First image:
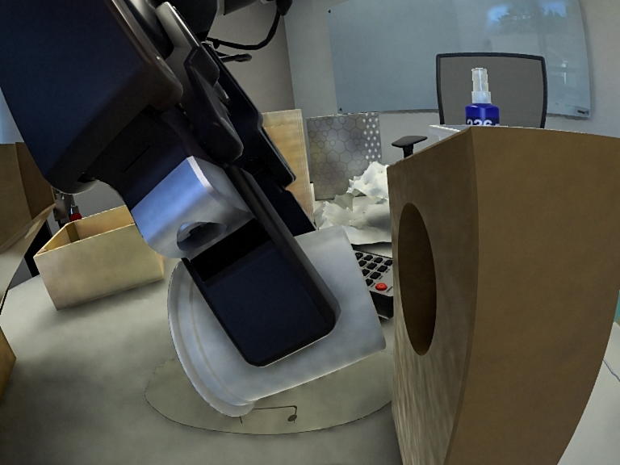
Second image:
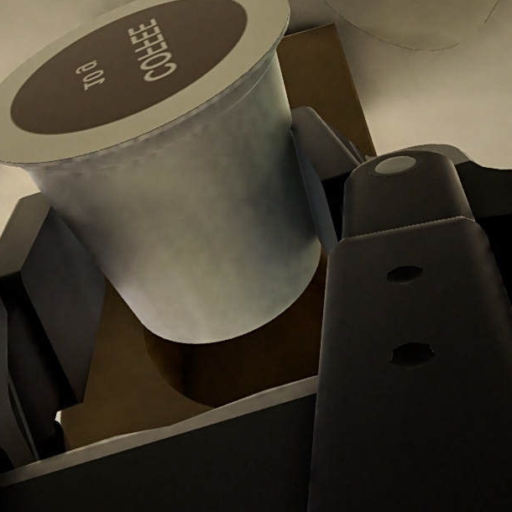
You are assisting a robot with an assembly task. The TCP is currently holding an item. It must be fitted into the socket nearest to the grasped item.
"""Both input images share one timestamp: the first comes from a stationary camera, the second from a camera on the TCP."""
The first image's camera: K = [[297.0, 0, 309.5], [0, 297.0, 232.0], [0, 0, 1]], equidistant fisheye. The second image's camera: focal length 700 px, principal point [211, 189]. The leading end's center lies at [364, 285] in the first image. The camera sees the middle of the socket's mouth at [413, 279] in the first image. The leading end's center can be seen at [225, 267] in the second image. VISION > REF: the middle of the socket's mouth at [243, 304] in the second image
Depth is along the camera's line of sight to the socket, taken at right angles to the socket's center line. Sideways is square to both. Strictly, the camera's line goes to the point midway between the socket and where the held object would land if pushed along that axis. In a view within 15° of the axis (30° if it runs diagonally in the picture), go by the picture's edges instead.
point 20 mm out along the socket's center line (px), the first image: [342, 285]
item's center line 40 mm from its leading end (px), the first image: [234, 329]
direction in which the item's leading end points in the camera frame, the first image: [0.93, -0.35, -0.07]
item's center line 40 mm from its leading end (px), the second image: [138, 84]
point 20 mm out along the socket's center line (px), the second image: [217, 251]
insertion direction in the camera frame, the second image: [0.27, 0.60, 0.76]
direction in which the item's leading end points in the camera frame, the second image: [0.35, 0.77, 0.54]
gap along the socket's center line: 0.0139 m
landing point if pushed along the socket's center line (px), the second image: [243, 302]
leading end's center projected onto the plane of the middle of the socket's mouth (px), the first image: [413, 280]
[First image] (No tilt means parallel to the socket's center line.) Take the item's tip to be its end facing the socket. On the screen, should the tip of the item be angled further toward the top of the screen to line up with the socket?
No
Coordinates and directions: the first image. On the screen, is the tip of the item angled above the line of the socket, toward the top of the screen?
Yes
